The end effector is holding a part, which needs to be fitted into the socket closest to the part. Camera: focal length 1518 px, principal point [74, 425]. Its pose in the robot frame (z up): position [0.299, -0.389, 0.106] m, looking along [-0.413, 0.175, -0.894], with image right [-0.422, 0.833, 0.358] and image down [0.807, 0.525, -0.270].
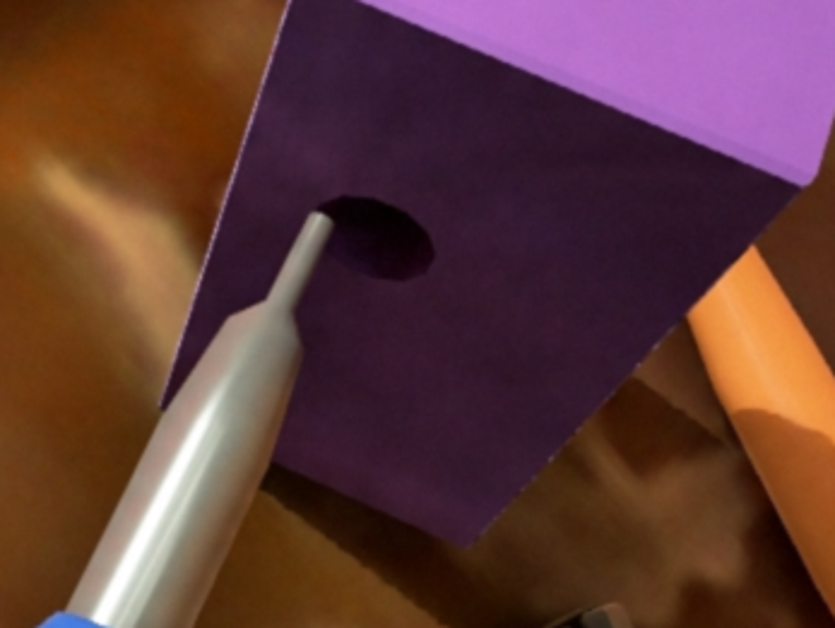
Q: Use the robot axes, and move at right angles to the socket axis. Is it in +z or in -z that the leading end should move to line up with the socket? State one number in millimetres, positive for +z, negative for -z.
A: -1.8
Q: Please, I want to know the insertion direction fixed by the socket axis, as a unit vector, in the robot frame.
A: [-1.00, 0.00, 0.00]
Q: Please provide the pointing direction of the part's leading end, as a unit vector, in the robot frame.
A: [-0.99, -0.04, 0.16]
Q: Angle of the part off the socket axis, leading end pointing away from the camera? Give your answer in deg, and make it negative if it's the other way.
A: -9.7
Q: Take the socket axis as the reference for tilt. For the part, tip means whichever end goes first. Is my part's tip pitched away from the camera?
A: No.
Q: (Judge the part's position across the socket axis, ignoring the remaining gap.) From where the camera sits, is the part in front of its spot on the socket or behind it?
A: in front
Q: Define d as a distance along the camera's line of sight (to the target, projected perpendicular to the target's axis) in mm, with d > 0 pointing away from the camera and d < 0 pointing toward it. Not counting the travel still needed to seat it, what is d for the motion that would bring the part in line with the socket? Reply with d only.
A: 2.9
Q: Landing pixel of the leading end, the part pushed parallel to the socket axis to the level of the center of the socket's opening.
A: [335, 191]
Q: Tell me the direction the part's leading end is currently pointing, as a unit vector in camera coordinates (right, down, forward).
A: [0.44, -0.86, 0.25]
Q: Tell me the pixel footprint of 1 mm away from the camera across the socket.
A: 9.9
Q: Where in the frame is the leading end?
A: [321, 220]
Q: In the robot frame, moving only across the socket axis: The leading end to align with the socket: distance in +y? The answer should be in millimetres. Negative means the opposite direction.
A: +3.9
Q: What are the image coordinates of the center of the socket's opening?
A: [372, 239]
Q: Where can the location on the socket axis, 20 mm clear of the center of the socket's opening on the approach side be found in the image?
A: [246, 519]
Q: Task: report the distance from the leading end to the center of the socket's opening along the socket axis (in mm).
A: 2.3 mm
